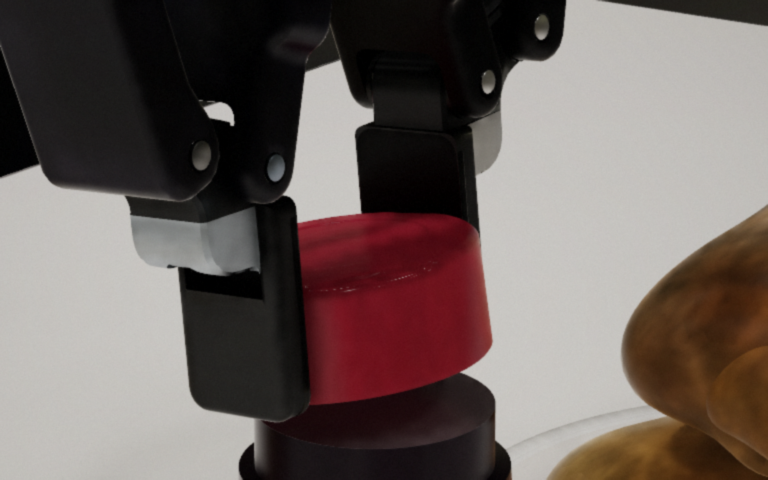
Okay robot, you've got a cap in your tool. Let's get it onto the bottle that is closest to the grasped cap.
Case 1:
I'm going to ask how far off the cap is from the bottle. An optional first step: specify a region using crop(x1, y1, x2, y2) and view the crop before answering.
crop(120, 30, 570, 480)
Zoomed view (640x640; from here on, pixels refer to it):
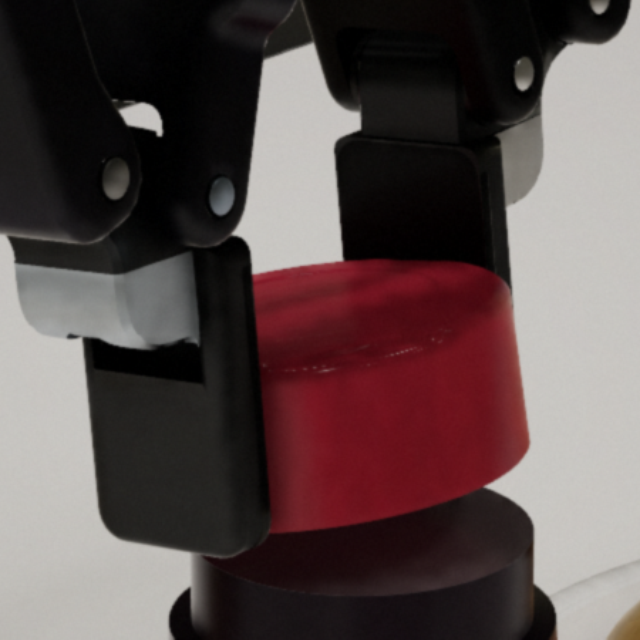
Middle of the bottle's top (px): (361, 529)
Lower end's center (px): (329, 470)
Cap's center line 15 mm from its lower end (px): (312, 352)
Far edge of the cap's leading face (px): (331, 415)
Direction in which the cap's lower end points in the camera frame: [0.13, 0.96, 0.24]
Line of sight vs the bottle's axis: 68°
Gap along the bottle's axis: 6.6 mm
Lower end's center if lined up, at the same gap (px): (361, 479)
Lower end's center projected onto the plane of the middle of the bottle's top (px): (329, 520)
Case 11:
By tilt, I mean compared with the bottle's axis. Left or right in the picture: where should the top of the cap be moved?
Right
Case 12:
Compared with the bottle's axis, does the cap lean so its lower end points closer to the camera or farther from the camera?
Closer
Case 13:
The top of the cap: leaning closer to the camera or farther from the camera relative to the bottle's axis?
Farther
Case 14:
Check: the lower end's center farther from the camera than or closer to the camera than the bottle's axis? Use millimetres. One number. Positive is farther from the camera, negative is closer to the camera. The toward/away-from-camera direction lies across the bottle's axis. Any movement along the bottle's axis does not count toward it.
3.2
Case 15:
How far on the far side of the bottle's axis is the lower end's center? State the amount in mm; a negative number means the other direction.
3.2
